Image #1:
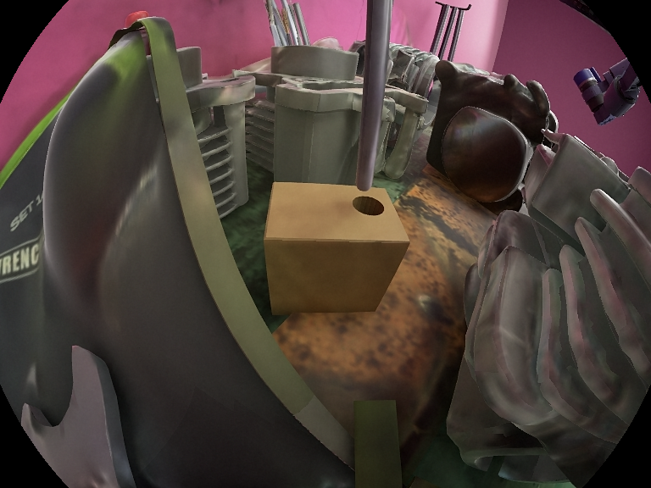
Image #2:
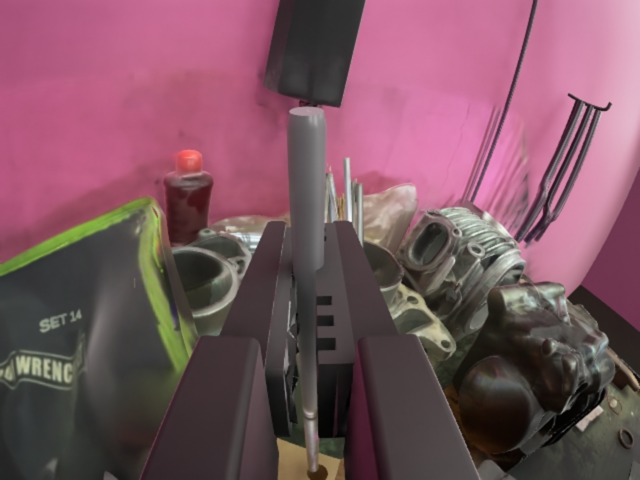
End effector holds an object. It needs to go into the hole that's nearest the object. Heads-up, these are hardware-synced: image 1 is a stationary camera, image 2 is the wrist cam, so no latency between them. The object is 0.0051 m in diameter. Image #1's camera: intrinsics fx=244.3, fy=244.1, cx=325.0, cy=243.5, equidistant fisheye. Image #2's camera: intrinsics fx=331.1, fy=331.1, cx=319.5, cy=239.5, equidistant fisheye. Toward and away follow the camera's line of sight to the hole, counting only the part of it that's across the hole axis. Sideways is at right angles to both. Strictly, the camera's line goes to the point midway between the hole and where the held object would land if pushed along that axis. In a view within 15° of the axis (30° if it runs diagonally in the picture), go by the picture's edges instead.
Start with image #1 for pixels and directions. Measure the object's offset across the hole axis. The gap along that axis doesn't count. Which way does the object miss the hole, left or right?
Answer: left
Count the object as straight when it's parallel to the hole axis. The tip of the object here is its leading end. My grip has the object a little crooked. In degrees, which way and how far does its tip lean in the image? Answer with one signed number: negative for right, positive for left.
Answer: -4°
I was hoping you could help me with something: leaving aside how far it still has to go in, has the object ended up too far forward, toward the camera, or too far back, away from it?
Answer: forward
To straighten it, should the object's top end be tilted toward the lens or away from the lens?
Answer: Away from the lens, 13 degrees.
